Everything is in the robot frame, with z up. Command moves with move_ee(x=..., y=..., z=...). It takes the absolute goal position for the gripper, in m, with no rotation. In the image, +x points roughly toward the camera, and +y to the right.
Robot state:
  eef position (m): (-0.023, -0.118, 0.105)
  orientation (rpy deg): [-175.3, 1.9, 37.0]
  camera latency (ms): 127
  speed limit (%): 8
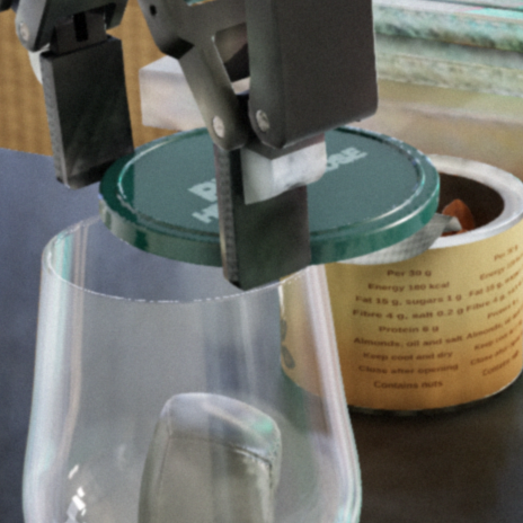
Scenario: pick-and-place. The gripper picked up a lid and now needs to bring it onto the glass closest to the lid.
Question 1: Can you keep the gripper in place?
move_ee(x=-0.023, y=-0.118, z=0.105)
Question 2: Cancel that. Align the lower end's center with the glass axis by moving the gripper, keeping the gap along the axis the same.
move_ee(x=-0.003, y=-0.140, z=0.105)
